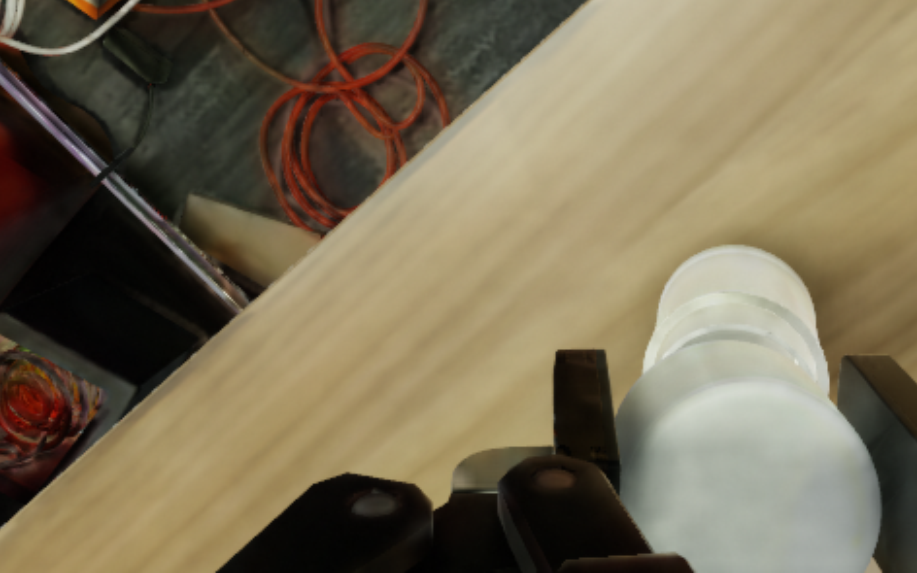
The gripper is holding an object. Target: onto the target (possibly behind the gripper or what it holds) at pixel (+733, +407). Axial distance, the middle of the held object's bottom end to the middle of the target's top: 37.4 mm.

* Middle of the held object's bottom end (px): (724, 455)
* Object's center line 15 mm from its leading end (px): (746, 497)
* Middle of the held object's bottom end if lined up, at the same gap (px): (734, 513)
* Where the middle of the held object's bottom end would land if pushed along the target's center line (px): (726, 359)

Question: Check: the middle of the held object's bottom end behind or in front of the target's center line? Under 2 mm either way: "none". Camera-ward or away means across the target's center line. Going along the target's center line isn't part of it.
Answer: In front

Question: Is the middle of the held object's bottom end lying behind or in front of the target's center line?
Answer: In front

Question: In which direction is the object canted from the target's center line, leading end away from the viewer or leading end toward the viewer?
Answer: Away

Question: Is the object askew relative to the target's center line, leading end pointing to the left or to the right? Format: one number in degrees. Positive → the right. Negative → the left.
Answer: -11

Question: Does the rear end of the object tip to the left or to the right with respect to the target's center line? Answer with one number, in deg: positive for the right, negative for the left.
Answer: +11

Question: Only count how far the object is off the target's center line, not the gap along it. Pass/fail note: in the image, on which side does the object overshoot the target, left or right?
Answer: Left

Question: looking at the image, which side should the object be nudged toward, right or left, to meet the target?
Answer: right
